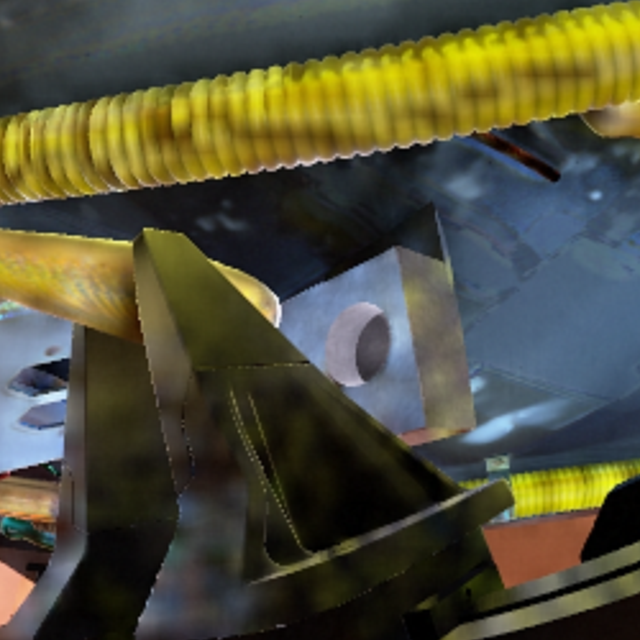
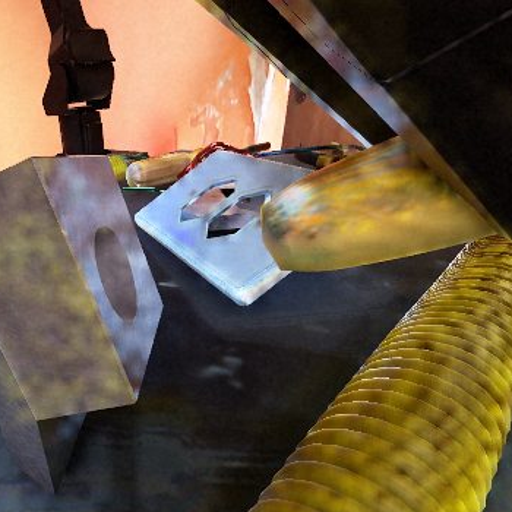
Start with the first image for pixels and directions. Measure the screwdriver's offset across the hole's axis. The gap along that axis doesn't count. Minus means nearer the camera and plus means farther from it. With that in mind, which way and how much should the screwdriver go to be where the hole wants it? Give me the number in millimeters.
-3 mm
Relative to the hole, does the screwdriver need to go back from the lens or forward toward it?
Forward toward the lens, 3 mm.
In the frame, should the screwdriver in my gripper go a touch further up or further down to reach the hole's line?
down
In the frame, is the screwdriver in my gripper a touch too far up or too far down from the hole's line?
up
